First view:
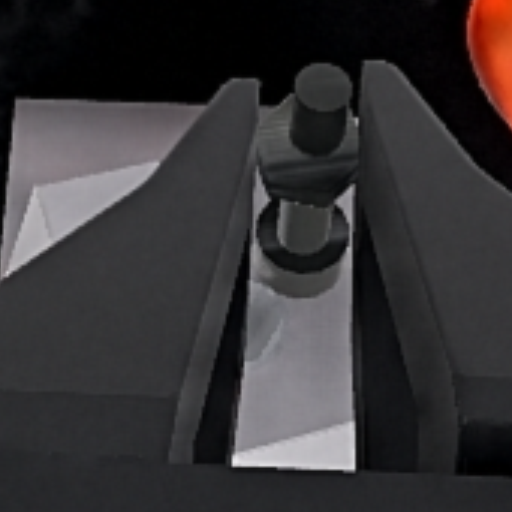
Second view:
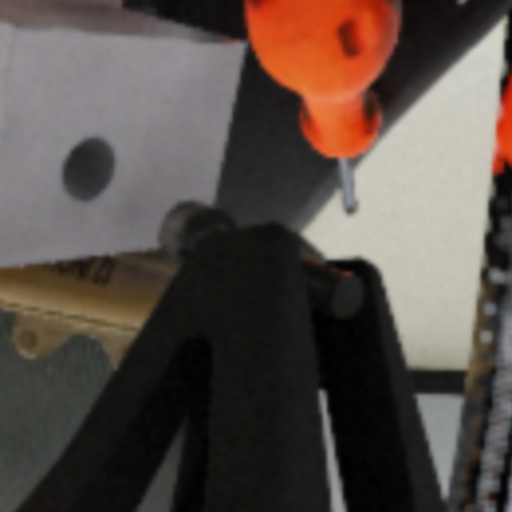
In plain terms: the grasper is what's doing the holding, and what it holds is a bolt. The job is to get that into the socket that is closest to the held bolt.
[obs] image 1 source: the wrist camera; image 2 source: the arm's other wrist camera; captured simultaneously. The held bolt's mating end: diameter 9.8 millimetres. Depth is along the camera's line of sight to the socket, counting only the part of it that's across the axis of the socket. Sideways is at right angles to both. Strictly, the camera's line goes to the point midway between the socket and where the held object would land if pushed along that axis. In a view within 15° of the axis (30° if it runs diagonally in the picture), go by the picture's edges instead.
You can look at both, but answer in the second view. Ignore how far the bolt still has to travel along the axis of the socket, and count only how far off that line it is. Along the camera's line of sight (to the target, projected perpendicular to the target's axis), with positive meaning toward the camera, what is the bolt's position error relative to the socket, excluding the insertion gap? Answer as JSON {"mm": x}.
{"mm": -1.8}

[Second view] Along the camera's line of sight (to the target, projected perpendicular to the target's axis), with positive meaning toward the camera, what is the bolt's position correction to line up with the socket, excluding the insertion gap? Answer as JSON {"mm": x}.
{"mm": 1.8}

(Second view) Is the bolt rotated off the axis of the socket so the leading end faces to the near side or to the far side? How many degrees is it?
Far side, 11 degrees

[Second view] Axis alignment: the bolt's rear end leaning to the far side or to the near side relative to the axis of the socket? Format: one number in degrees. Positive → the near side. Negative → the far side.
11

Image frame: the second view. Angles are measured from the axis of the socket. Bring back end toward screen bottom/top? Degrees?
Toward screen bottom, 3°

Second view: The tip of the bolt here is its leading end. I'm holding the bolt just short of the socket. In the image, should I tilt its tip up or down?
Up

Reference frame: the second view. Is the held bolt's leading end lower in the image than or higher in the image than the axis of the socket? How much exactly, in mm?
Lower, 2.4 mm

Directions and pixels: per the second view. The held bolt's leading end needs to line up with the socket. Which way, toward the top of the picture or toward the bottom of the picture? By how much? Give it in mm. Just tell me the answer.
Up, 2.4 mm
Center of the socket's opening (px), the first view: (238, 318)
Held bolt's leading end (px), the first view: (298, 260)
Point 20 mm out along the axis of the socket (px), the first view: (280, 241)
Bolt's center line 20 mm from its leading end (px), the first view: (312, 159)
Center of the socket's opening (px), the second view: (89, 169)
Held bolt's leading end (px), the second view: (184, 232)
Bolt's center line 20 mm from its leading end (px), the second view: (277, 268)
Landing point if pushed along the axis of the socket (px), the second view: (90, 187)
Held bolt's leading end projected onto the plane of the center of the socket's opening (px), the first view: (252, 340)
